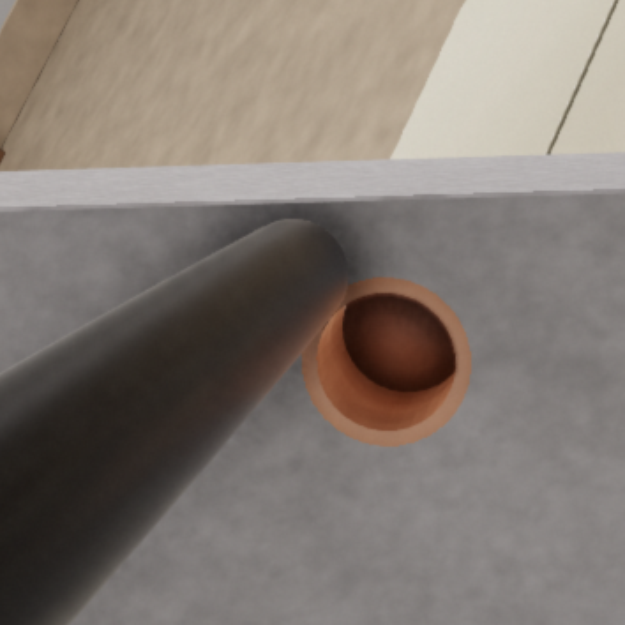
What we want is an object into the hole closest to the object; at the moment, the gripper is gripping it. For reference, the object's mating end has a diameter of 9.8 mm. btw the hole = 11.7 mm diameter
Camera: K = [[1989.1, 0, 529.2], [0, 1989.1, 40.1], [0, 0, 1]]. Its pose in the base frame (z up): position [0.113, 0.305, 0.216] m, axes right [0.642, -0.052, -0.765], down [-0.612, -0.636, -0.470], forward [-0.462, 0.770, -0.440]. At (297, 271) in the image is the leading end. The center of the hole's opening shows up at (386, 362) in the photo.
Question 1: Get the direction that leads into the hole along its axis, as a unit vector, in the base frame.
[-0.37, 0.81, -0.46]
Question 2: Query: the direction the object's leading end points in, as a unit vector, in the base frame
[-0.36, 0.80, -0.48]
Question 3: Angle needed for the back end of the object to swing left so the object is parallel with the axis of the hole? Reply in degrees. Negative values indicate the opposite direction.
-1.3
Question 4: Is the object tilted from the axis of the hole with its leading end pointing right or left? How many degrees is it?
1.3 degrees right
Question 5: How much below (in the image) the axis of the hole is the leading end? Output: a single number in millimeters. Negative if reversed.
-7.9
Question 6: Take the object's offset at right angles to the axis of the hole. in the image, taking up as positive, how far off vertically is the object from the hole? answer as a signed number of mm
+7.9 mm
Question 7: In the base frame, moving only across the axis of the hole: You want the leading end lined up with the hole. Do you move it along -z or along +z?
-z
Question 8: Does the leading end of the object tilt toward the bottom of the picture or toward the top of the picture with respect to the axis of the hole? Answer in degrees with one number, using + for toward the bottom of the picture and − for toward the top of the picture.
0.9
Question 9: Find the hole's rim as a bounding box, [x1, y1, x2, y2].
[316, 292, 455, 430]
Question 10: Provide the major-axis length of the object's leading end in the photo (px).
111
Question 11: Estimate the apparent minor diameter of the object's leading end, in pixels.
107
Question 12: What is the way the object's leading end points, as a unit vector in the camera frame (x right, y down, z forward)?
[0.09, -0.06, 0.99]
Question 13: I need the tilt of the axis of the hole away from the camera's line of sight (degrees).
15.6
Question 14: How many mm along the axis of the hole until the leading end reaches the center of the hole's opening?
1.5 mm
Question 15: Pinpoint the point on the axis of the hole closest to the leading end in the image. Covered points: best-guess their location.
(383, 366)
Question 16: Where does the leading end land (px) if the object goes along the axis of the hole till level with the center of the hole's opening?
(300, 267)
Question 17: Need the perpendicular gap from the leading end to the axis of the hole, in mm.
10.7
